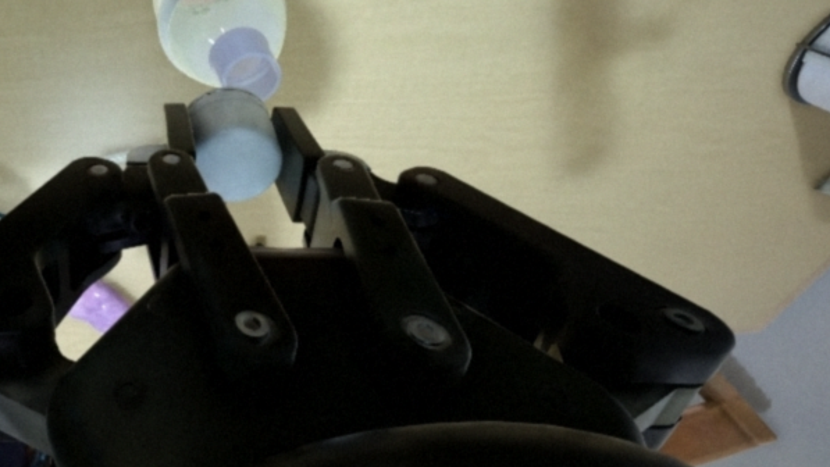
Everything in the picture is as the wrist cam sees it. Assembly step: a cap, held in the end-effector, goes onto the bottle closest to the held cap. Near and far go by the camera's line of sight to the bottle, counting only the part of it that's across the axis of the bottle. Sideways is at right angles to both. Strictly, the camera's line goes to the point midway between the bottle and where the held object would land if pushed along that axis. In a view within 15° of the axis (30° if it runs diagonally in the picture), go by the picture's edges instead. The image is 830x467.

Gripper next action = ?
Swing the cap's rear end 2 degrees right and 4 degrees to the far side, pivoting on its leading end. Shift the cap 16.5 mm right and 9.5 mm to the far side. Then guide it straight on.
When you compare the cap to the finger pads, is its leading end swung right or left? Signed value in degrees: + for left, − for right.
0
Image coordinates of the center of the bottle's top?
(252, 79)
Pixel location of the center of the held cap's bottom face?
(224, 125)
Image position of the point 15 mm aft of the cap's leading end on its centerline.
(230, 149)
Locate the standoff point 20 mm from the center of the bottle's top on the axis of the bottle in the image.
(265, 104)
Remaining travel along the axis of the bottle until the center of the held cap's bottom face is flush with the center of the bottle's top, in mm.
35.0 mm
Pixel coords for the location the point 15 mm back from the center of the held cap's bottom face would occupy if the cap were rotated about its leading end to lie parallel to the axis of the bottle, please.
(233, 151)
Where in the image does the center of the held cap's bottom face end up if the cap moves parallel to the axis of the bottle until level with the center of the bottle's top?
(206, 78)
